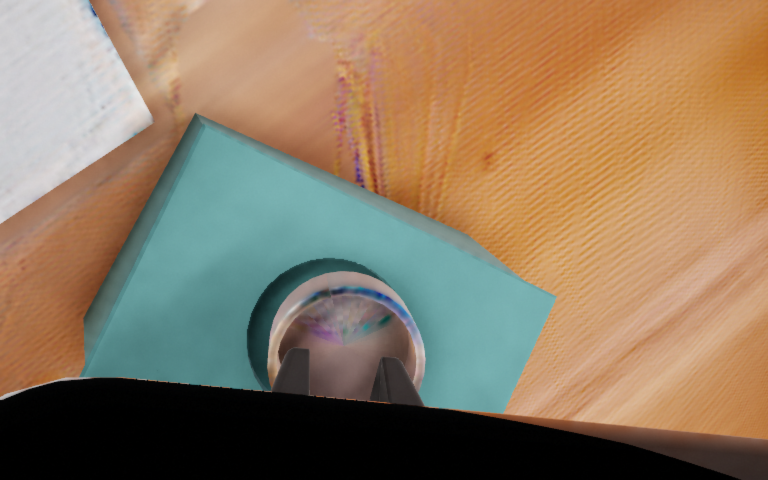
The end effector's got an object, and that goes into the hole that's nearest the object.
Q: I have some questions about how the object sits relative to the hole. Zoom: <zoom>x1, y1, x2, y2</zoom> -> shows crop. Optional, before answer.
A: <zoom>120, 160, 440, 480</zoom>
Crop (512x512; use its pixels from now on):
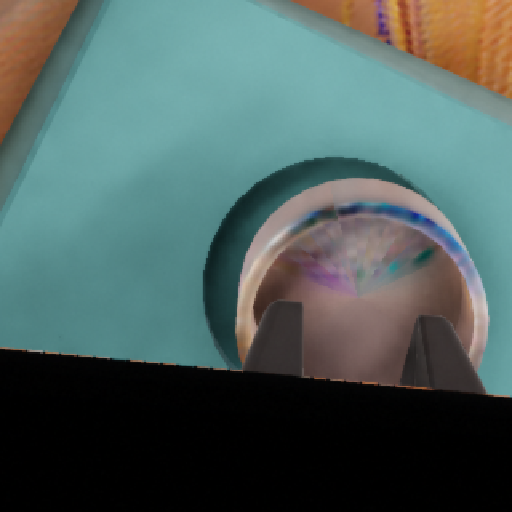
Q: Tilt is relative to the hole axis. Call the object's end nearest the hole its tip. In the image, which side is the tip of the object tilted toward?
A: Right
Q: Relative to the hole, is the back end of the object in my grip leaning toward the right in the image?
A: No
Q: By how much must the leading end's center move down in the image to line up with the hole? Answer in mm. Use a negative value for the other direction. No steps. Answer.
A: 1.0
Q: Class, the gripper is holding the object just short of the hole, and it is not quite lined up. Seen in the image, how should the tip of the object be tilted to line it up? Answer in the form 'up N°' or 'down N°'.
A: down 9°
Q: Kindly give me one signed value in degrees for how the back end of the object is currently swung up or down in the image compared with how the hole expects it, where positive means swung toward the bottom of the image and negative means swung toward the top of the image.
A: +9°
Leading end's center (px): (357, 292)
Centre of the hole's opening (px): (335, 287)
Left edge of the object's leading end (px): (238, 293)
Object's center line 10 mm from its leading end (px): (361, 318)
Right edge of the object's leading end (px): (473, 292)
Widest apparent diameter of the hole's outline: 264 px
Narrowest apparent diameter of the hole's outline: 256 px
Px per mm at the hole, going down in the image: 8.2
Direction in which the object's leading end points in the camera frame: [-0.10, -0.17, 0.98]
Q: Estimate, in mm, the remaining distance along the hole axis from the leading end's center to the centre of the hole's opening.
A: Can't tell exactly when looking along the axis: probably 2 to 21 mm. A side view would settle it.
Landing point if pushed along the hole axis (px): (345, 279)
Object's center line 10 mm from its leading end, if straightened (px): (367, 305)
